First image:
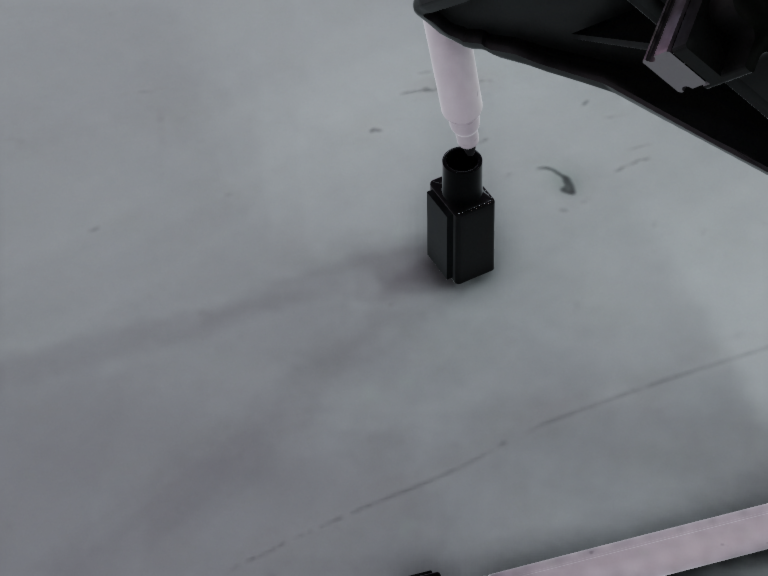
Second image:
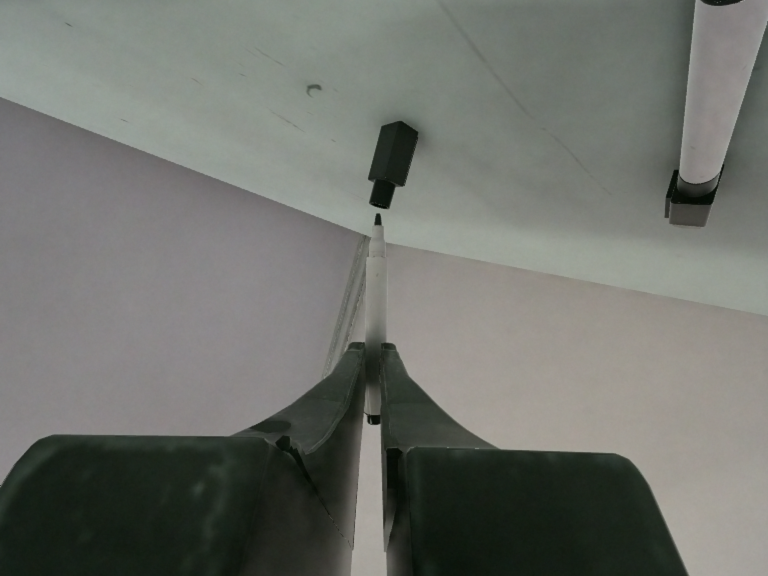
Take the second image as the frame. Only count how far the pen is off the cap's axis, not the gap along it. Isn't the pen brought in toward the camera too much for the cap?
Yes

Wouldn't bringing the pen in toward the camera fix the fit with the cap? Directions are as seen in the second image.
No

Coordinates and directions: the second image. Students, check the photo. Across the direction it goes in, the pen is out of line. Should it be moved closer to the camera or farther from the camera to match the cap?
Farther

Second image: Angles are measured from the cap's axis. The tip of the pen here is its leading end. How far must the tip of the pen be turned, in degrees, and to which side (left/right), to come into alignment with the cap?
14 degrees, right
